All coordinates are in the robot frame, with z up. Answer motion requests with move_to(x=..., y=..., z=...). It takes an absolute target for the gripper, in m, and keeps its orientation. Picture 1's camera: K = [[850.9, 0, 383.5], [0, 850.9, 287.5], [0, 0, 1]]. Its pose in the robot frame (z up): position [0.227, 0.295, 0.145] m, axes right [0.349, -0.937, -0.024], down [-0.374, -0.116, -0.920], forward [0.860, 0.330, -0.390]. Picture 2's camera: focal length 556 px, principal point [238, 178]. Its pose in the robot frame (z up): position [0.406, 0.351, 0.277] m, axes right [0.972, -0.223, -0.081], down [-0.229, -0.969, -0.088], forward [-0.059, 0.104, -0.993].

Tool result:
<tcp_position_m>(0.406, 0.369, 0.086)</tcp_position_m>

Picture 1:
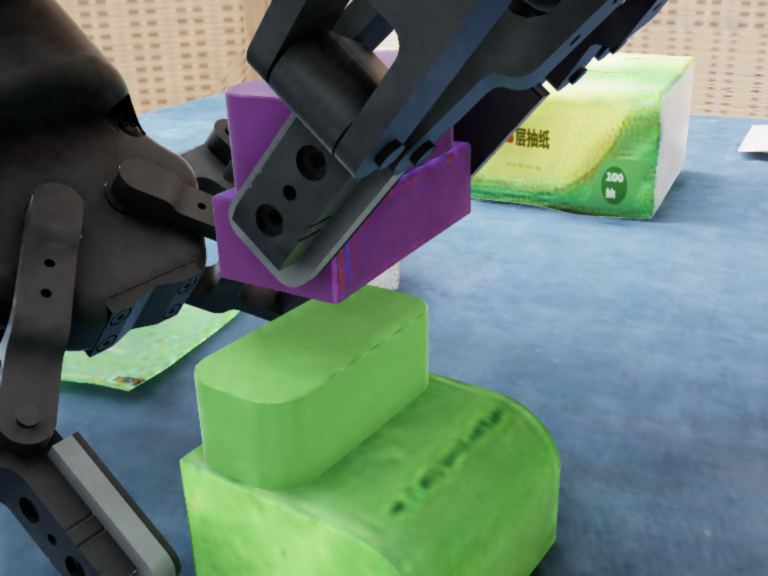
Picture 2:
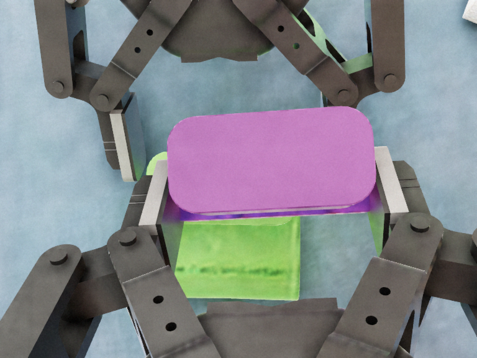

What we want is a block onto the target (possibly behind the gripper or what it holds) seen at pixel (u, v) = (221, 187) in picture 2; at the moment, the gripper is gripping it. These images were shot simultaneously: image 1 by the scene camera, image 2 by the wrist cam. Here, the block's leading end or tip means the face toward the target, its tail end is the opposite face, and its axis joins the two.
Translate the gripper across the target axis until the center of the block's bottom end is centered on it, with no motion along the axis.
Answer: move_to(x=0.385, y=0.370, z=0.086)

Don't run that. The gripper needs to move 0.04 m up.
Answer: move_to(x=0.406, y=0.369, z=0.126)
